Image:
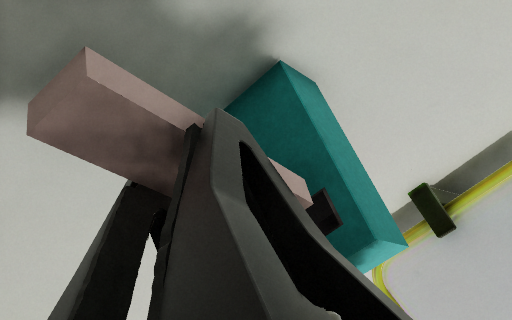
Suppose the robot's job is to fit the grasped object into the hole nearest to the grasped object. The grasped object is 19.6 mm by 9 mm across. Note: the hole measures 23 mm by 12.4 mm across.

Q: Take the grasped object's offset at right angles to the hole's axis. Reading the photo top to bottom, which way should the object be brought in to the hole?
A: Toward the bottom
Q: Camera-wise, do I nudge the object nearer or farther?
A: farther
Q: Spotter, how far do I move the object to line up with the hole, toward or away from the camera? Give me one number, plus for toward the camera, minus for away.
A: -1 mm
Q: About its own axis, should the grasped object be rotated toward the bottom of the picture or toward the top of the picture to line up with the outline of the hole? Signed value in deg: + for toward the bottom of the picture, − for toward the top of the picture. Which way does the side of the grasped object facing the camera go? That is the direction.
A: -1
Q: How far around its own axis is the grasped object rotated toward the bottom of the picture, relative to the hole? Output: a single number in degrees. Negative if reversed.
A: 1
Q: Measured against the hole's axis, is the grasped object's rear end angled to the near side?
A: no
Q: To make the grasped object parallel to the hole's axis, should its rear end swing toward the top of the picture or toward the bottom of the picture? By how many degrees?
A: down, 9°
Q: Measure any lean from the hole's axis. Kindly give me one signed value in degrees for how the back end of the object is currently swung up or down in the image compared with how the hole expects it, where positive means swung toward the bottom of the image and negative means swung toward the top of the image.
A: -9°
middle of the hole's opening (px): (302, 226)
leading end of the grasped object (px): (283, 208)
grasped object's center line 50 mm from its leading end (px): (154, 142)
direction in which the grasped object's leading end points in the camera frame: [0.63, 0.37, 0.69]
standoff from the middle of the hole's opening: 14 mm
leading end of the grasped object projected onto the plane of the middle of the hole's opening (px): (308, 215)
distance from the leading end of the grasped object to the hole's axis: 4 mm
